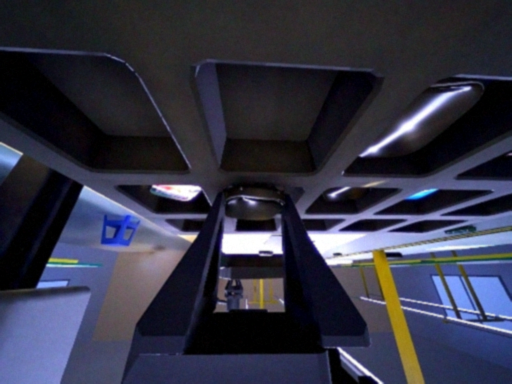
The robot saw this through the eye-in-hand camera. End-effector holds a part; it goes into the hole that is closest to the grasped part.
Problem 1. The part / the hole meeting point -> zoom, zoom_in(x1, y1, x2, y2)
zoom_in(110, 100, 380, 370)
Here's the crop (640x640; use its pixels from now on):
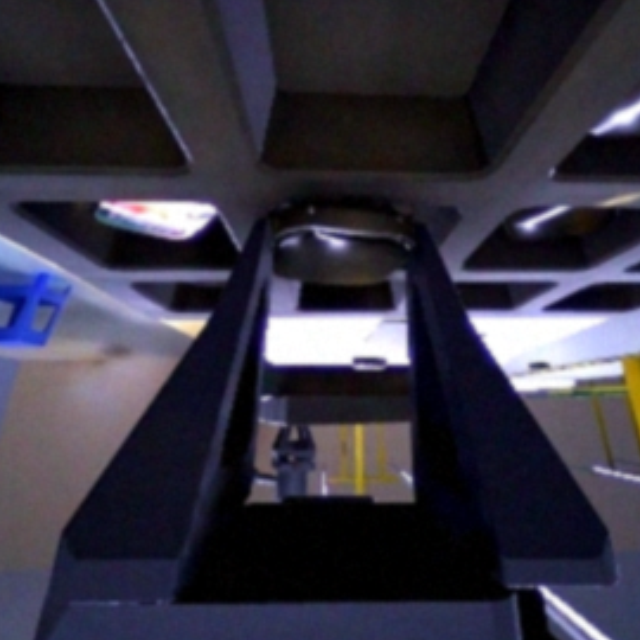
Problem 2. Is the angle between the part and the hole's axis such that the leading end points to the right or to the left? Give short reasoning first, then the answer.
Leading end at (338, 229)
10 mm back along its center line: (337, 258)
If it were straight, that would be at (338, 258)
The difference has a component of 0.9 px to the left
At about 3.17 px/mm, that's 0.9 / 3.17 = 0.3 mm
Its tail end leans asin(0.3 / 10) = 2° that way, so its leading end points to the right
Answer: right
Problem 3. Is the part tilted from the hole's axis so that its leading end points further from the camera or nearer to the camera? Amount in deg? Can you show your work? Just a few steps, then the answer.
If it were straight, the part would be seen about 67° from end-on
It's seen about 68° from end-on
Its tail end leans 68 - 67 = 1° further from the camera, so its leading end points nearer to the camera
Answer: nearer, 1 deg
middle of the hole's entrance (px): (360, 244)
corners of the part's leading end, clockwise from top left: (286, 192), (416, 207), (373, 255), (277, 247)
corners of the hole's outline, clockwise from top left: (266, 203), (469, 207), (421, 271), (284, 270)
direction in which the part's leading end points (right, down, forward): [0.02, -0.91, 0.41]
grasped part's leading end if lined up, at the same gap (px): (360, 251)
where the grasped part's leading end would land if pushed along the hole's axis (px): (337, 221)
